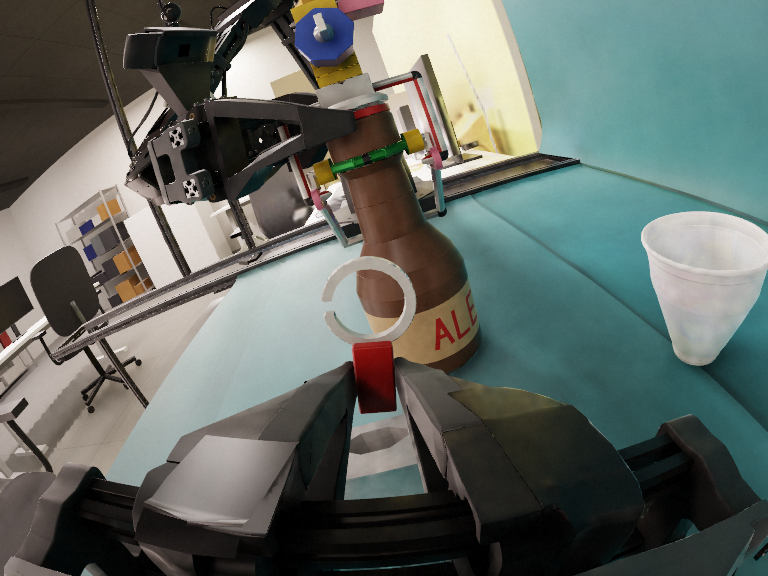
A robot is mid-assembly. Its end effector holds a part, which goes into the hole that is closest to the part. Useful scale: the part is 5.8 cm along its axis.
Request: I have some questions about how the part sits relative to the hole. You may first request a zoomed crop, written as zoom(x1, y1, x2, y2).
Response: zoom(240, 140, 560, 460)
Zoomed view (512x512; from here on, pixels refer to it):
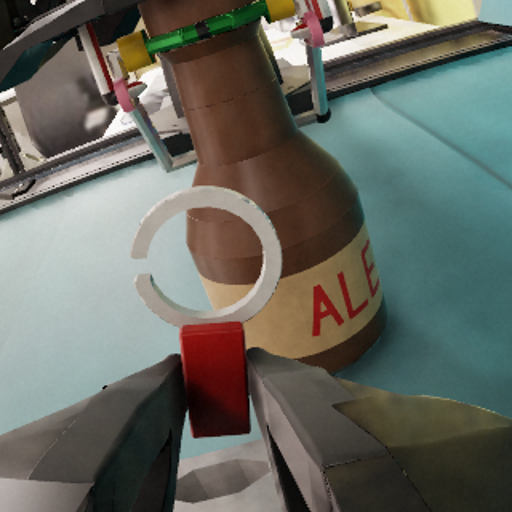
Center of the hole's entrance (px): [215, 480]
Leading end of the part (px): [220, 425]
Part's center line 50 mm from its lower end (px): [202, 224]
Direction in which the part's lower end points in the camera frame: [0.07, 0.95, 0.31]
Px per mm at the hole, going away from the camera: 2.7
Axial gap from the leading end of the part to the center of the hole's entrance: 0.0186 m
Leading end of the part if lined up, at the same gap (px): [189, 433]
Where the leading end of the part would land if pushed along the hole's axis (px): [244, 473]
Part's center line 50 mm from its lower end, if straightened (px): [138, 246]

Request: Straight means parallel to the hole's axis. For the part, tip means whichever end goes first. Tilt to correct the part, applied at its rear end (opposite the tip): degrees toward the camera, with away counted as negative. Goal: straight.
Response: 1.6°

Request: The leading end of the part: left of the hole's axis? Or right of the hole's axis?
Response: Right

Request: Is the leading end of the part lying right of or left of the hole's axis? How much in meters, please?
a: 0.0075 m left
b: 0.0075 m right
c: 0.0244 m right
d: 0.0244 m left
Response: b

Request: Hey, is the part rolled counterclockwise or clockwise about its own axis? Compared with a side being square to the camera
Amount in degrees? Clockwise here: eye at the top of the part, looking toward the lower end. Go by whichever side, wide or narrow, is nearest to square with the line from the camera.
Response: Clockwise, 1.4°

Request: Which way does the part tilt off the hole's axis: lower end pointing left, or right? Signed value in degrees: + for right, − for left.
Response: -16.1

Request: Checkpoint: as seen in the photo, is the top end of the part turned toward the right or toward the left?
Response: right

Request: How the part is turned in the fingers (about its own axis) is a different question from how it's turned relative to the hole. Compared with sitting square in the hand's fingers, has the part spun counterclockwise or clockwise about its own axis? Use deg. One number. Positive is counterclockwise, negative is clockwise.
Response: -0.5
